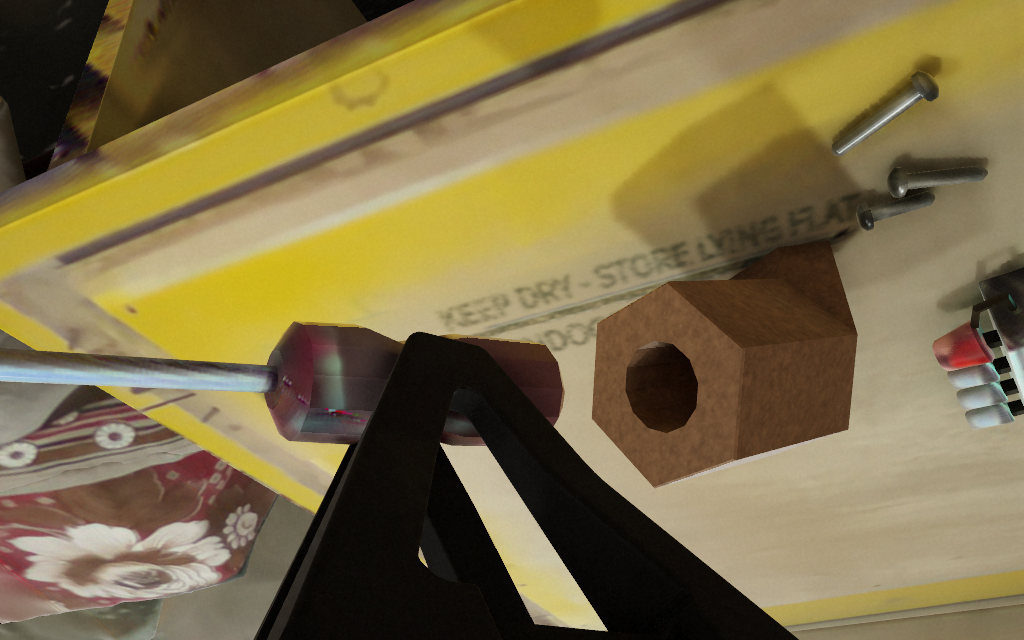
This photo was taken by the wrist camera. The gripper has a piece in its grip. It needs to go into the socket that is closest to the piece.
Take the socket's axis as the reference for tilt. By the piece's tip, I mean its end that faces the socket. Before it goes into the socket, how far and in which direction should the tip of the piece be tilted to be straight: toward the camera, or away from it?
6° away from the camera

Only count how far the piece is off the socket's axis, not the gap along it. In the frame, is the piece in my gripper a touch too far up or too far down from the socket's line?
up

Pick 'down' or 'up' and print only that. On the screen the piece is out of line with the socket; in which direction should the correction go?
down

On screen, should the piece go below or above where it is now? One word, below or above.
below

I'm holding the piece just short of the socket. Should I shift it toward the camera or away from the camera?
I should shift it away from the camera.

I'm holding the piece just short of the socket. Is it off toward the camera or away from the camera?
It's off toward the camera.

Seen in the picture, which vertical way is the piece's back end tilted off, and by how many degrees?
Up, 9°

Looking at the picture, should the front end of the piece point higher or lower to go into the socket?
higher
